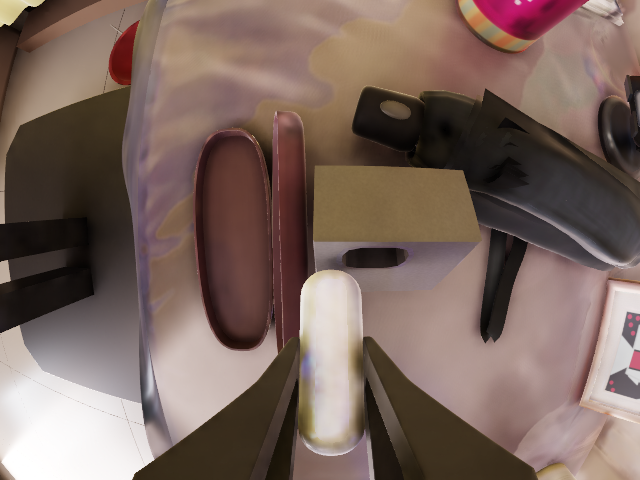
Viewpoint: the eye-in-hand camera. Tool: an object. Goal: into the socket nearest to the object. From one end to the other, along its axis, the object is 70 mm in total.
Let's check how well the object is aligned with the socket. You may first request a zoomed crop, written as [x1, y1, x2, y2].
[210, 130, 550, 470]
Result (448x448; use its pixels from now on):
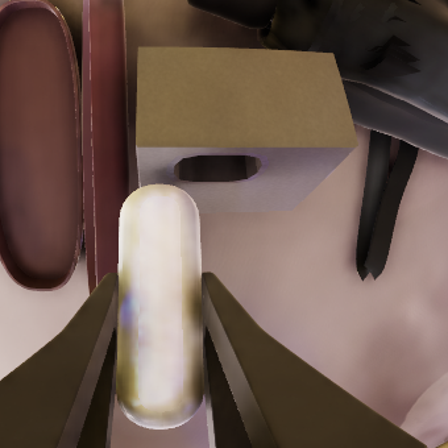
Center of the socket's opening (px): (217,169)
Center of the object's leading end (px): (159,187)
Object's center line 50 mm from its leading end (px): (160,357)
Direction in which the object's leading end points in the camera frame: [0.00, -0.88, 0.47]
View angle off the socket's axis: 67°
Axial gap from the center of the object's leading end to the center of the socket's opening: 3 mm
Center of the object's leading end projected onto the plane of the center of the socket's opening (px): (158,178)
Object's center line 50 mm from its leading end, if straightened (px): (159,357)
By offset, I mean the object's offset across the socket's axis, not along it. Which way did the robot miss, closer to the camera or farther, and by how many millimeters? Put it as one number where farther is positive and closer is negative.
+5 mm
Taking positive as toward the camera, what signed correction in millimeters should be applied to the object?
+5 mm
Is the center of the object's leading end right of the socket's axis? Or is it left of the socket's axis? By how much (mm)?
Left, 18 mm
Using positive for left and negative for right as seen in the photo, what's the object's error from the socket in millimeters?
+18 mm
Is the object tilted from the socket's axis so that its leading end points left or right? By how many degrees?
Left, 1°
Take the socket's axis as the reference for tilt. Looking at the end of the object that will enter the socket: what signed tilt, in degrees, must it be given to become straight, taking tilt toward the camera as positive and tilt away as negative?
2°
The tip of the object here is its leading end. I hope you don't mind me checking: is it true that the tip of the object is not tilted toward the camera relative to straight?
Yes
